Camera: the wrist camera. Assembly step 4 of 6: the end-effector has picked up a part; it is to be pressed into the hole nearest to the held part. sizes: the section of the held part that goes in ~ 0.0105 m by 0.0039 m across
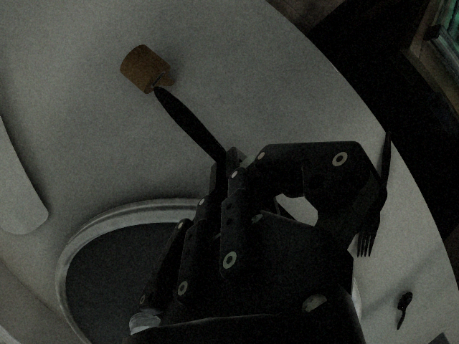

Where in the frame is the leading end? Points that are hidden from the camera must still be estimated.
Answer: (154, 87)
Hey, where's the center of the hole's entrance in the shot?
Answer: (157, 79)
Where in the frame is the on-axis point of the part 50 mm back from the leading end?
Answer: (203, 136)
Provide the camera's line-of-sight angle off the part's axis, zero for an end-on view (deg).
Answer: 73°
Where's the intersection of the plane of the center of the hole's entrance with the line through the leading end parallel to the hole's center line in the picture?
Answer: (151, 84)
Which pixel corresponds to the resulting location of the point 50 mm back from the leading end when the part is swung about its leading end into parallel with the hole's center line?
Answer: (207, 133)
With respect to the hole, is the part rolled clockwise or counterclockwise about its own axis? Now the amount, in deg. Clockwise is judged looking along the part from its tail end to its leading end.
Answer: Can't tell exactly from this view: somewhere between 17° clockwise and 14° counterclockwise. I'd look again from closer, or from another side.
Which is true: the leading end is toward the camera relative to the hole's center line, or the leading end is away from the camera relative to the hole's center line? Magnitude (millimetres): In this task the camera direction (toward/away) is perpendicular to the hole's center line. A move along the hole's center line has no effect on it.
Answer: Can't tell exactly from this view: somewhere between 13 mm toward and 3 mm toward. I'd look again from closer, or from another side.
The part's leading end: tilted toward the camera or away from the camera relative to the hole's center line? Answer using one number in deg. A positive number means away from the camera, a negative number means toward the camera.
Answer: -1
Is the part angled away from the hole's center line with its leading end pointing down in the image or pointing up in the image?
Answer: Up
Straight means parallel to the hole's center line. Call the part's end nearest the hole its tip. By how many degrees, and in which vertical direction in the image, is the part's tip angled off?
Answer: 4° up
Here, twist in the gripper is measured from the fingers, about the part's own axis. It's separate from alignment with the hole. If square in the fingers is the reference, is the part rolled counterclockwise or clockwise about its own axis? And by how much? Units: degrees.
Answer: Can't tell exactly from this view: somewhere between 22° clockwise and 9° counterclockwise. A closer look or another angle would help.
